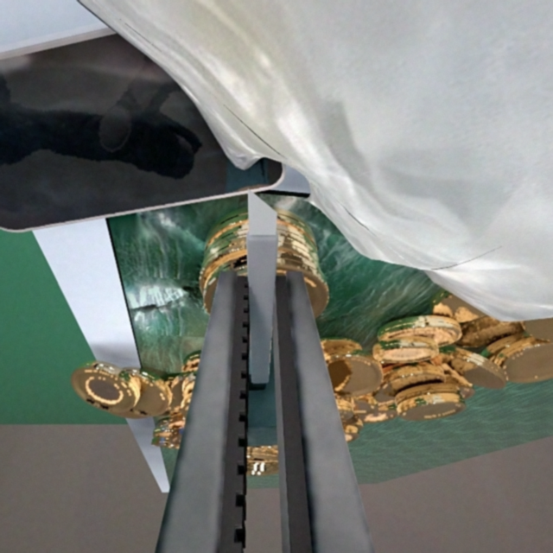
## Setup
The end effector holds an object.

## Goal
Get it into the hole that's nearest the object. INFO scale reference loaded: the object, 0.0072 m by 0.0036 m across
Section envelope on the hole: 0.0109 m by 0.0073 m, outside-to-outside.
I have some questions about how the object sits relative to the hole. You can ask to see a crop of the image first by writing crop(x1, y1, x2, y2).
crop(210, 340, 310, 440)
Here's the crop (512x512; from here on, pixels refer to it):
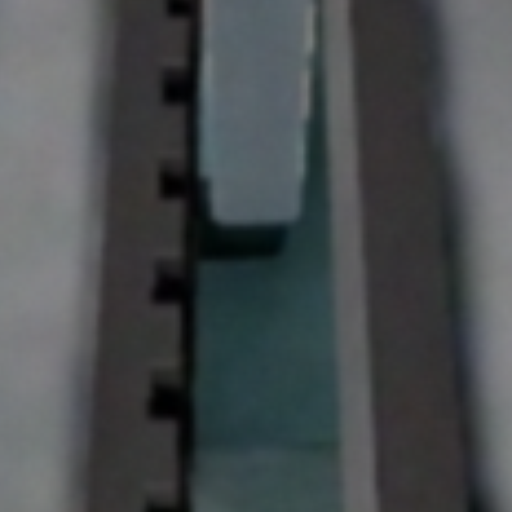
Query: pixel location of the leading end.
[255, 206]
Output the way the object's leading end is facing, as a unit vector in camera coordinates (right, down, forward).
[-0.05, 0.64, 0.77]
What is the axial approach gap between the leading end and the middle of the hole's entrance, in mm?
8 mm
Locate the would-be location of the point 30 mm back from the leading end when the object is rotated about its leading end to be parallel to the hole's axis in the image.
[260, 45]
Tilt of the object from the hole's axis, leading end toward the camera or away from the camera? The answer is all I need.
toward
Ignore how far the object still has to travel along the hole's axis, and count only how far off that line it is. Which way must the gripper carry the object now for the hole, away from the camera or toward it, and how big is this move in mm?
Away from the camera, 2 mm.
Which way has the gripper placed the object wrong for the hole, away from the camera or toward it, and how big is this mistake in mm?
Toward the camera, 2 mm.
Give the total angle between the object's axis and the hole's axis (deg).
2°
